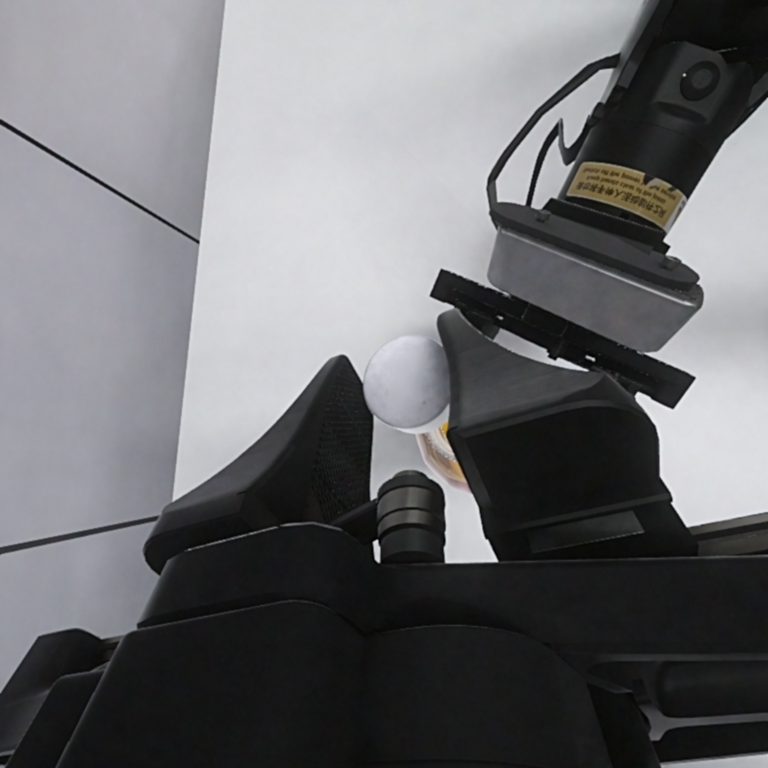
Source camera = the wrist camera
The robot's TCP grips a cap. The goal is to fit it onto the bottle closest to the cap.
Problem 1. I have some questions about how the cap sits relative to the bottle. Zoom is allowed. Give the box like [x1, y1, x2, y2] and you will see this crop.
[300, 290, 550, 540]
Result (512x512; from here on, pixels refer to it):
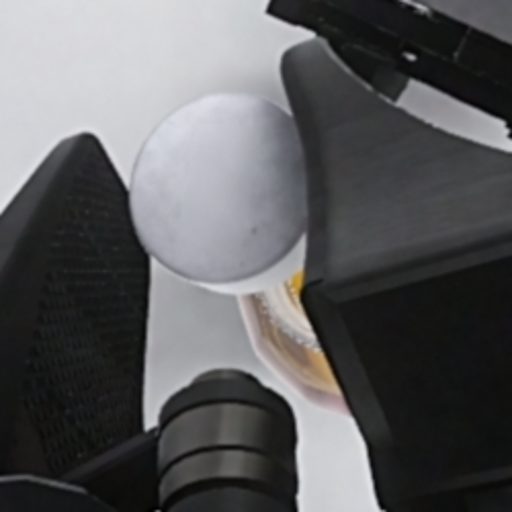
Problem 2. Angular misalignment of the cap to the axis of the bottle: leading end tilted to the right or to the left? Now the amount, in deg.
Right, 2°
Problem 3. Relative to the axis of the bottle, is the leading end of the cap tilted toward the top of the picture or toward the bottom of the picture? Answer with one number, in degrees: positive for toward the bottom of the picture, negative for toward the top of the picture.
6
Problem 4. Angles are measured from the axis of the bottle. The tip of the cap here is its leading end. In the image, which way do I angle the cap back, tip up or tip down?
Tip up
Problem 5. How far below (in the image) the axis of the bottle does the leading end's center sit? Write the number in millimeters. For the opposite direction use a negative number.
-10.7
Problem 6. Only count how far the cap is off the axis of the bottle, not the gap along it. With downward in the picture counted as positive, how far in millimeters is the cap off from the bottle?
-10.7 mm
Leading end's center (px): (241, 202)
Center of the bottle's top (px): (328, 268)
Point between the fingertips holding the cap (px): (206, 138)
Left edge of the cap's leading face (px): (156, 207)
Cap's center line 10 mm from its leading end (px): (222, 187)
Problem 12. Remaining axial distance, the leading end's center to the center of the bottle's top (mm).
Unclear from nearly end-on: roughly 0 to 14 mm. A side view would settle it.
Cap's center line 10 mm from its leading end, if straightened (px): (224, 194)
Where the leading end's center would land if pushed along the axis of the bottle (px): (251, 207)
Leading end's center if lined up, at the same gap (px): (321, 266)
